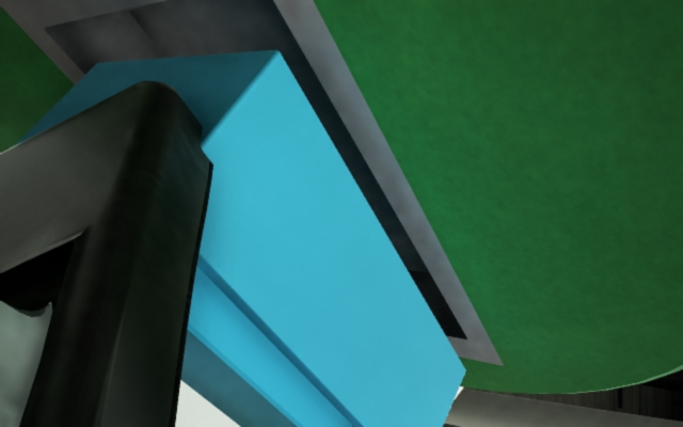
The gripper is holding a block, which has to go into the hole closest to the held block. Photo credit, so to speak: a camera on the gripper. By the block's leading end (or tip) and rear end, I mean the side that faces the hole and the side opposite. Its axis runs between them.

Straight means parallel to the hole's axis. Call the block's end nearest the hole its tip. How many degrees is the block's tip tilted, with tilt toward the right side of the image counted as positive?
4°
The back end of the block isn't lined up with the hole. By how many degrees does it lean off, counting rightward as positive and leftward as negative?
-4°
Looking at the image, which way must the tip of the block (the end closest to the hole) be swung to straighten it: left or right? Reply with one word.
left
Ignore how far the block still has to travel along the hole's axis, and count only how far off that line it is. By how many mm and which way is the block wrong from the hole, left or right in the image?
4.7 mm right
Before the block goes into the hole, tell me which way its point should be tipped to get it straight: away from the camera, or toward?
Away
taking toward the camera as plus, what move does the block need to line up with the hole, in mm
-1.5 mm
